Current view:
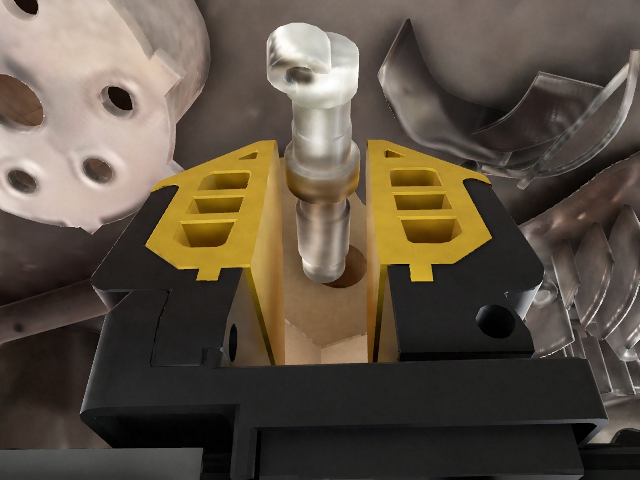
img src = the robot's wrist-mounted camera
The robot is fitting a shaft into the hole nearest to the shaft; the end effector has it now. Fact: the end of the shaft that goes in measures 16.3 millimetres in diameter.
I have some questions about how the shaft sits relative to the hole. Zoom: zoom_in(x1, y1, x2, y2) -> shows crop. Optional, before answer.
zoom_in(220, 150, 440, 370)
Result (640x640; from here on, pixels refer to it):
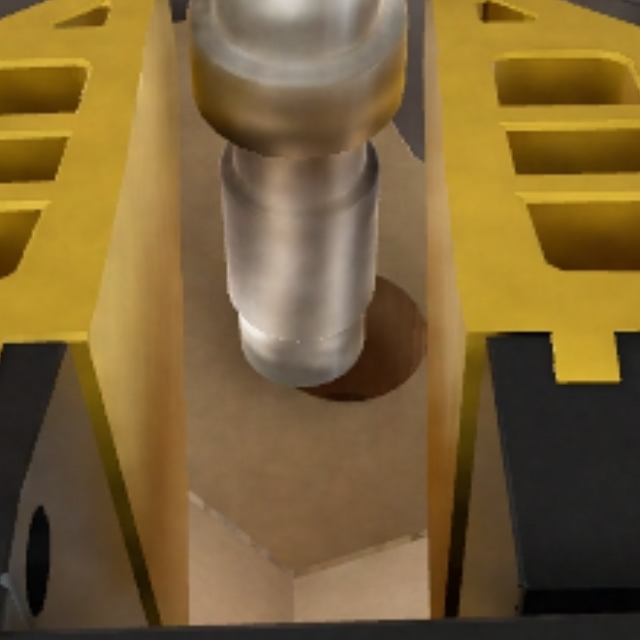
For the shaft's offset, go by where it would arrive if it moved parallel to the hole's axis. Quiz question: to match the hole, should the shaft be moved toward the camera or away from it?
Away from it
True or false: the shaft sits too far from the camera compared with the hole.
False
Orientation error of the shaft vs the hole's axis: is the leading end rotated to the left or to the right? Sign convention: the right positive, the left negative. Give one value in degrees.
0
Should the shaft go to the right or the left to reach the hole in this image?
The right
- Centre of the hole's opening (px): (345, 333)
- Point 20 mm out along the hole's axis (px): (347, 223)
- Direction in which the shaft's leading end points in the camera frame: [0.01, 0.64, 0.77]
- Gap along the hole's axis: 3.0 mm
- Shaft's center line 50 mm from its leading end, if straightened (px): (295, 12)
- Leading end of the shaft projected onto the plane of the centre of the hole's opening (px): (302, 355)
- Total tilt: 1 degree
